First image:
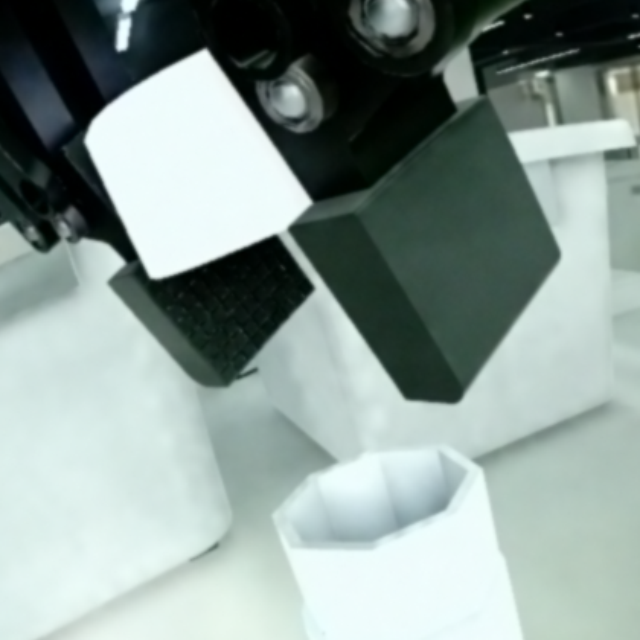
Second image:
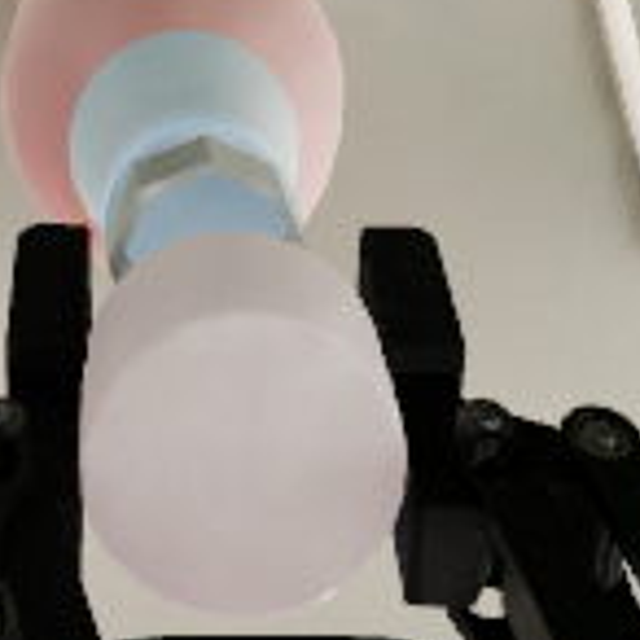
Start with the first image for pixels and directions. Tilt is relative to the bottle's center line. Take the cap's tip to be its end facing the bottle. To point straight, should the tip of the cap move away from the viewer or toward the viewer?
toward
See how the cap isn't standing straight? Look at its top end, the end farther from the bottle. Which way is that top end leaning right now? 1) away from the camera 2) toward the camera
2
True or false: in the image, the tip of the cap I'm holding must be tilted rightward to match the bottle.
False
